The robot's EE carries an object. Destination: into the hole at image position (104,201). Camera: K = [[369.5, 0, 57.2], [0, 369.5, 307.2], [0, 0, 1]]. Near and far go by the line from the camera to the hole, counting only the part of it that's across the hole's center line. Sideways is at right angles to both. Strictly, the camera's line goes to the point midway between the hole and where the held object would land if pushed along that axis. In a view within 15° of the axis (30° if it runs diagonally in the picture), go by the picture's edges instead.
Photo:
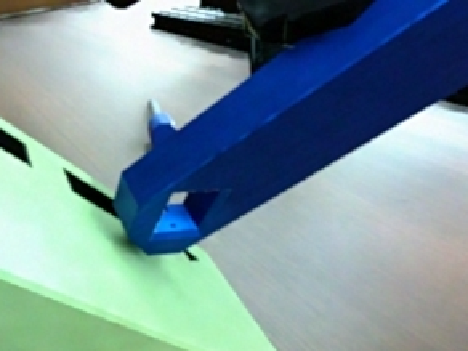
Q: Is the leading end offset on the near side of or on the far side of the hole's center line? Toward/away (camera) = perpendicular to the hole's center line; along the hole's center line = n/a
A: near side

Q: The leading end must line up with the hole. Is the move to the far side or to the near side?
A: far side

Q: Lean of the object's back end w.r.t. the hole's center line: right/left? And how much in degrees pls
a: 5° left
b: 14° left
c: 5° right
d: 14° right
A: d

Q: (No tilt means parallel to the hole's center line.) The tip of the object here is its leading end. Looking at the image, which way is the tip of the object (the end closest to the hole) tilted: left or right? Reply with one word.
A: left

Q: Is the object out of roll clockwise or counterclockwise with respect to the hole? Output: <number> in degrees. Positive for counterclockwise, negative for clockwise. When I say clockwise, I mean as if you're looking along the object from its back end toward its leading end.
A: 10

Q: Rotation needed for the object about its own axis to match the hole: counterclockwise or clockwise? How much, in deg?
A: clockwise, 10°
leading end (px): x=129, y=230
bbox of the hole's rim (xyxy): [64, 168, 142, 233]
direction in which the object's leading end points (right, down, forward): [-0.77, 0.47, 0.42]
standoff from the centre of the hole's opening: 0.0022 m
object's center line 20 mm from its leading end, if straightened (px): x=220, y=133
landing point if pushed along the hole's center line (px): x=121, y=239
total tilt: 15°
